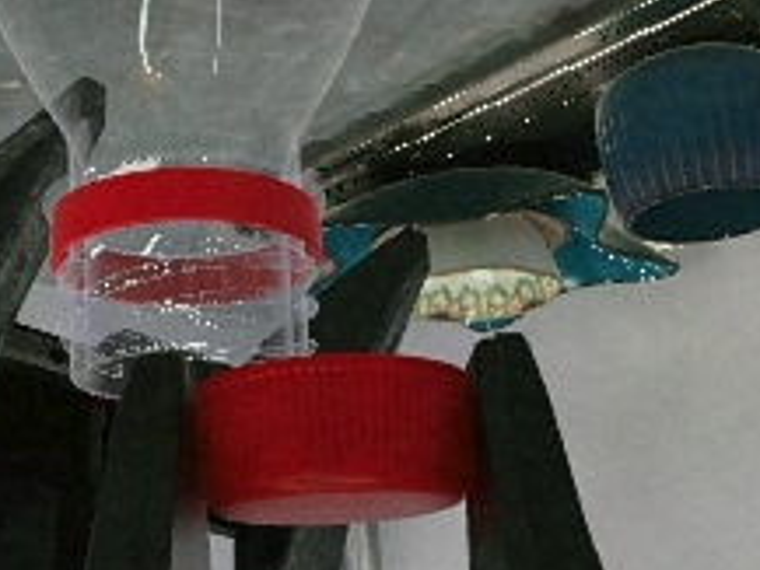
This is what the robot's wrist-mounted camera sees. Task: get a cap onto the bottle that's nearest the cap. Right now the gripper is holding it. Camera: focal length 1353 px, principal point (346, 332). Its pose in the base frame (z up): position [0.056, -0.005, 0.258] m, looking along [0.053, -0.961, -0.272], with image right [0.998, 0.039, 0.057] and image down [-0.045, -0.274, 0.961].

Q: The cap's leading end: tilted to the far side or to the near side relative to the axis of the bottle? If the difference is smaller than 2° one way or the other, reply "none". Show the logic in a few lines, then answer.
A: If it were straight, the cap would be seen about 77° from end-on
It's seen about 77° from end-on
Its back end leans 77 - 77 = 0°
Final answer: none
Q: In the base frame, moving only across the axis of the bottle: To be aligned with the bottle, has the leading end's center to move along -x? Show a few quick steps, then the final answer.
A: Move right ≈ -14.6 mm, along [1.00, -0.01, 0.00]
Move to the far side ≈ -2.8 mm, along [-0.01, -1.00, 0.00]
x: -14.6 × 1.0 + -2.8 × -0.01 = -14.6 mm
Final answer: yes
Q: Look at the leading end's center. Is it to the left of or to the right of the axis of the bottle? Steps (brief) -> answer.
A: Leading end at (333, 387), bottle at (191, 377)
Gap along the axis ≈ 1.1 mm
Pushed straight on, it lands at (332, 377)
Its miss has a component of 141.5 px right
Scale that way ≈ 9.72 px/mm
Offset = 141.5 / 9.72 = 14.6 mm
Final answer: right
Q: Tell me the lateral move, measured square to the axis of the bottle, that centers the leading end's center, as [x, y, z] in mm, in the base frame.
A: [-14.5, 3.0, 0.0]
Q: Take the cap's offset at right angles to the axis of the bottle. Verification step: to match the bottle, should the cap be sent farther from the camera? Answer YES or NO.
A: NO
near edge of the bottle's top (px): (183, 345)
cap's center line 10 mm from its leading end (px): (337, 483)
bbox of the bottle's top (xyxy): [69, 345, 308, 404]
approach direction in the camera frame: [-0.06, -0.96, 0.27]
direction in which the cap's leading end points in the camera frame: [-0.05, -0.96, 0.27]
